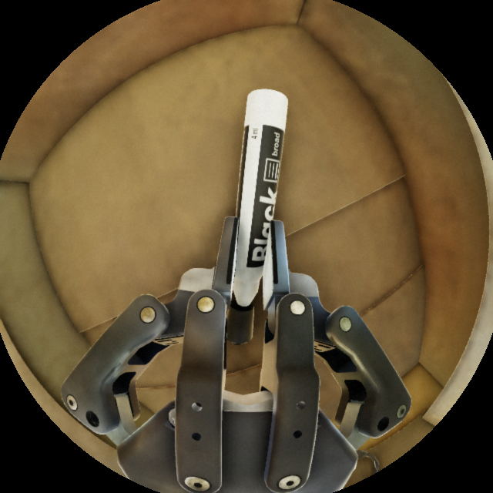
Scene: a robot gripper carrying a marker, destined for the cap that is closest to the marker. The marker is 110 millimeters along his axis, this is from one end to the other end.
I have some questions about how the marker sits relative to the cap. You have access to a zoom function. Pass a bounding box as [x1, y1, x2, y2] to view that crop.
[200, 230, 300, 330]
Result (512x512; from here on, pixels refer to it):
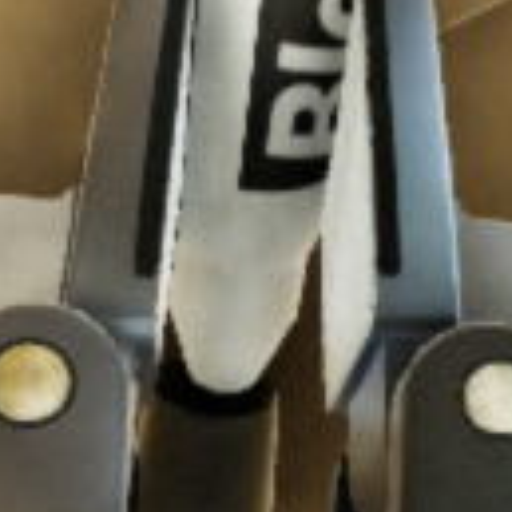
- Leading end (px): (223, 369)
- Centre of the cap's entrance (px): (213, 387)
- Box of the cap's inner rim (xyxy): [150, 360, 275, 419]
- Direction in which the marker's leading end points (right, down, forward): [-0.10, 0.92, 0.38]
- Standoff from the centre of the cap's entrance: 3 mm
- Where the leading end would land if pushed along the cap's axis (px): (221, 390)

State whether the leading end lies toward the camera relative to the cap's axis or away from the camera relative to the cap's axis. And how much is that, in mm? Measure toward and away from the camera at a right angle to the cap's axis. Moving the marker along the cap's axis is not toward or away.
0 mm

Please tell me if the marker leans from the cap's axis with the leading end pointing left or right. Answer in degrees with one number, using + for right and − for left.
0

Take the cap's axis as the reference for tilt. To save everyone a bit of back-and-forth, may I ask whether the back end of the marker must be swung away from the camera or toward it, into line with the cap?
Away

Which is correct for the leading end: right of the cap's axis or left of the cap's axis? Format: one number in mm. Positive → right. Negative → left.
1

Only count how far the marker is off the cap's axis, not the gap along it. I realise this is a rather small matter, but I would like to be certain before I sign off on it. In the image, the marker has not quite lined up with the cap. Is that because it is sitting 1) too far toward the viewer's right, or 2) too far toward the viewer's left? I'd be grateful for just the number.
1
